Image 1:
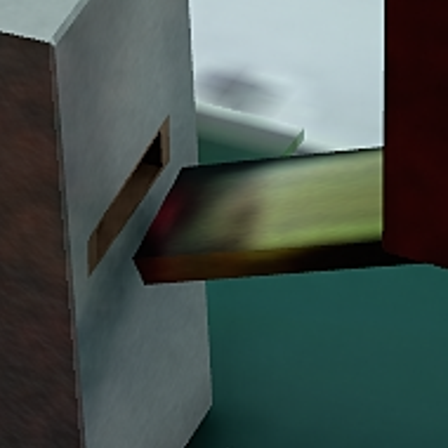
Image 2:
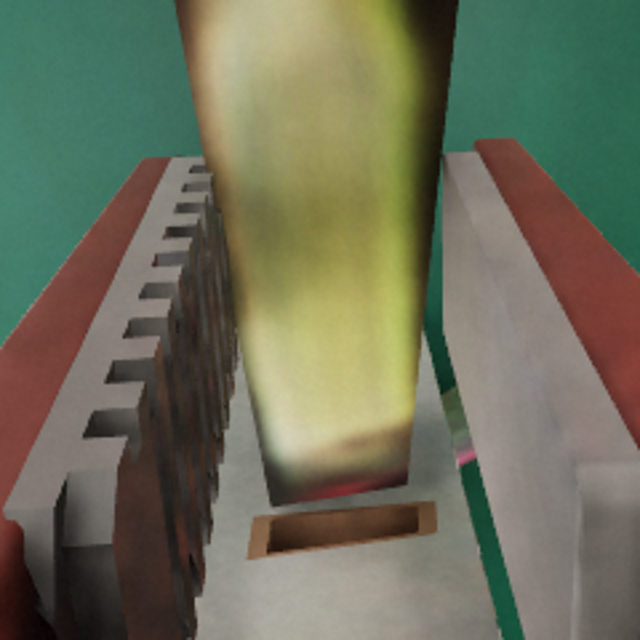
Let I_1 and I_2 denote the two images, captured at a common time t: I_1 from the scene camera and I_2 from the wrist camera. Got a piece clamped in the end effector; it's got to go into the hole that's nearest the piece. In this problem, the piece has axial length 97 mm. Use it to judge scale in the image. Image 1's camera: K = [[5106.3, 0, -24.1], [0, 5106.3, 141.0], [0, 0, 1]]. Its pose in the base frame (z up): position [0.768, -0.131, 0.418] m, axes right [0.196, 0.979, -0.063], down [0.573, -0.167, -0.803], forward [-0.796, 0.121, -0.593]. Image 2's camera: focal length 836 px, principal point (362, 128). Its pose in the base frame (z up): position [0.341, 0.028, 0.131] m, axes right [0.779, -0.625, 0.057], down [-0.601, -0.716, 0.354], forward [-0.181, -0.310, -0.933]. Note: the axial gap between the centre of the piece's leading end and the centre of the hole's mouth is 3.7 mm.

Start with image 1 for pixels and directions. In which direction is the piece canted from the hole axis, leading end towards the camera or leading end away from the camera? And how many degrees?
Away, 14.1°
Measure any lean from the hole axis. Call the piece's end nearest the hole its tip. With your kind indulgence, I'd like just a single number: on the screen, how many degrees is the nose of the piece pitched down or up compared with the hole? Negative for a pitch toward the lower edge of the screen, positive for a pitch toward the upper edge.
-15.8°
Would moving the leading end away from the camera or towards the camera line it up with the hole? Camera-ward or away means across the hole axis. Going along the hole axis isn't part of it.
Towards
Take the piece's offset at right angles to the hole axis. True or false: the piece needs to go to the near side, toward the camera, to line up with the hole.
True
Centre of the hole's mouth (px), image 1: (129, 194)
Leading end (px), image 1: (159, 225)
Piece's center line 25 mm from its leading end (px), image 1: (338, 208)
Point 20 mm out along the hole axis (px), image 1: (283, 230)
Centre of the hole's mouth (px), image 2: (344, 529)
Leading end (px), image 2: (340, 484)
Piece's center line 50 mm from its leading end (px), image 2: (324, 231)
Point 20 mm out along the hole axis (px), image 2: (337, 401)
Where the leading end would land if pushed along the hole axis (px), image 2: (341, 506)
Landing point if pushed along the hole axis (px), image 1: (131, 219)
